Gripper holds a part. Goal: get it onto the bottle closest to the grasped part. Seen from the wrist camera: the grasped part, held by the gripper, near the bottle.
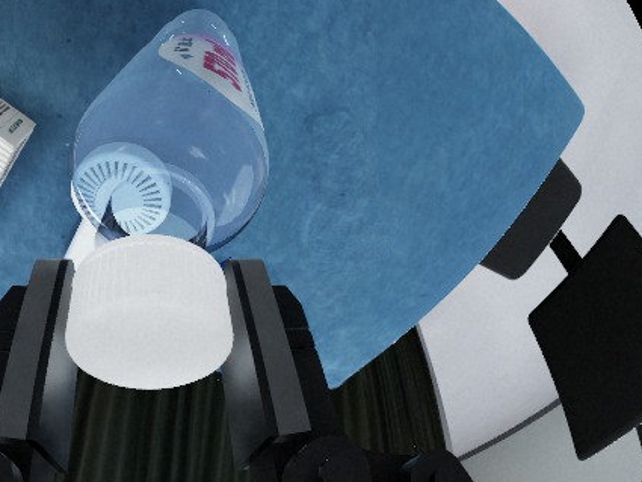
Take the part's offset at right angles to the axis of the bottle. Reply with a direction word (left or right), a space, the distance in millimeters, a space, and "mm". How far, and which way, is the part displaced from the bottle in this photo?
right 2.8 mm

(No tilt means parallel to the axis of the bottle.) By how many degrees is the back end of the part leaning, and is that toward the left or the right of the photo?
8°, toward the right.

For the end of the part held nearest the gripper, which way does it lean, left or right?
right

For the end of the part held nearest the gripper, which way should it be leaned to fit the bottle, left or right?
left

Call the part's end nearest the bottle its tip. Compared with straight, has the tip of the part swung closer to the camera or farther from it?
farther
